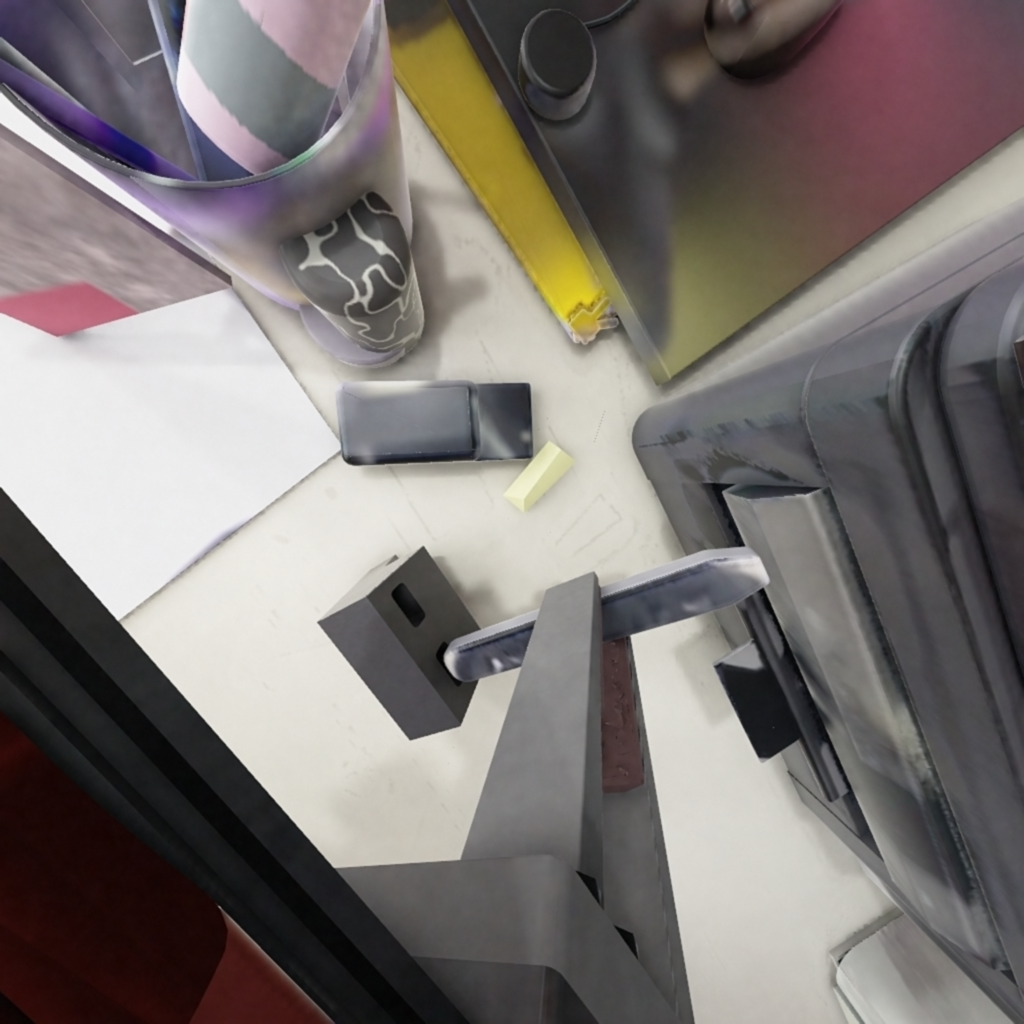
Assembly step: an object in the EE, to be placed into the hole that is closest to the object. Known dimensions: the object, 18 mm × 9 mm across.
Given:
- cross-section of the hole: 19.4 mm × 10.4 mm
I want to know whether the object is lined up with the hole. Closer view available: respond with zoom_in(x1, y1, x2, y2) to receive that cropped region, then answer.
zoom_in(400, 600, 570, 770)
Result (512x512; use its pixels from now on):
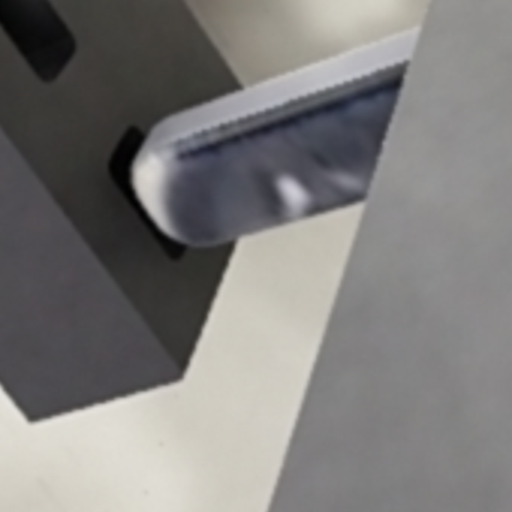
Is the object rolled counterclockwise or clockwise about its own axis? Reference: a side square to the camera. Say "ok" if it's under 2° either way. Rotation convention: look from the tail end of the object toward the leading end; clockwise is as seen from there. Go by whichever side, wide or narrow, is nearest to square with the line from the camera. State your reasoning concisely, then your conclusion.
Across its leading end, its midline runs from (132, 159) to (176, 223)
Square to the camera, that would run from (145, 149) to (163, 236)
So it's rolled about 33° counterclockwise
=> Counterclockwise
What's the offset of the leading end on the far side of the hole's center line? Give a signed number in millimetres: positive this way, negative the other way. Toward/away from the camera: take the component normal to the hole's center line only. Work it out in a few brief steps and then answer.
Leading end at (154, 191), hole at (154, 192)
Gap along the axis ≈ 2.6 mm
Pushed straight in, it lands at (141, 196)
Its miss has a component of 14.1 px closer to the camera
Scale that way ≈ 4.44 px/mm
Offset = 14.1 / 4.44 = 3.2 mm
=> -3.2
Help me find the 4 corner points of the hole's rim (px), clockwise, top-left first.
(132, 119), (201, 214), (176, 268), (103, 167)
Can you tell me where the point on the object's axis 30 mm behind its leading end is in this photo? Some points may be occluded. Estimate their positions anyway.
(322, 137)
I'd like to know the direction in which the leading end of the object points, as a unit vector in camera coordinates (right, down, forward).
[-0.83, 0.41, 0.37]
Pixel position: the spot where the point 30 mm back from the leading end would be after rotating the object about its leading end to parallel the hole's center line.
(321, 129)
